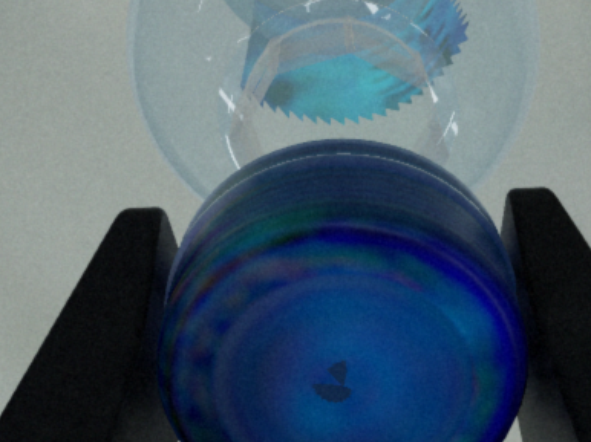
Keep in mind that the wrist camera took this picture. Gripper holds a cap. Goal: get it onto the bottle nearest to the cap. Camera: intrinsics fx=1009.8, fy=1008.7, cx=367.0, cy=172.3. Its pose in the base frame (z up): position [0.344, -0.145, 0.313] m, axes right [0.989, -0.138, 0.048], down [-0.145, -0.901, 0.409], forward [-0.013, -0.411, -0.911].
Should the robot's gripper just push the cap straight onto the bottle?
No. Shift the cap 2 mm toward the camera. Then push it straight on.

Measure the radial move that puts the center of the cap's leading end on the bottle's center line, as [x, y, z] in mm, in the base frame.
[0.8, 1.8, 0.0]

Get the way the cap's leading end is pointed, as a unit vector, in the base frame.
[0.02, 0.00, -1.00]

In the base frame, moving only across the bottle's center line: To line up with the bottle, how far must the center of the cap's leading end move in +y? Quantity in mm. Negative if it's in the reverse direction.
2

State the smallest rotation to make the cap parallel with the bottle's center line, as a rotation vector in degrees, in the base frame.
[0, 1, 0]

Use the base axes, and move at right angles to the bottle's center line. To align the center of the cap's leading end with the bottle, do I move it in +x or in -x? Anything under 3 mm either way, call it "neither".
neither
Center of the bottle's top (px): (339, 147)
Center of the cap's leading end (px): (342, 289)
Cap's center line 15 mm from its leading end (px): (343, 381)
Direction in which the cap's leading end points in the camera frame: [-0.03, -0.41, 0.91]
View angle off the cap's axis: 30.9 deg

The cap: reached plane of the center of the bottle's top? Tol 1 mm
No
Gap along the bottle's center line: 31 mm
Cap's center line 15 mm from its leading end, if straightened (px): (346, 381)
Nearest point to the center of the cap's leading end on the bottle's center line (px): (347, 272)
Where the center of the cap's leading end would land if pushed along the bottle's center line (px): (335, 161)
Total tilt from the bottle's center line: 1.1 deg
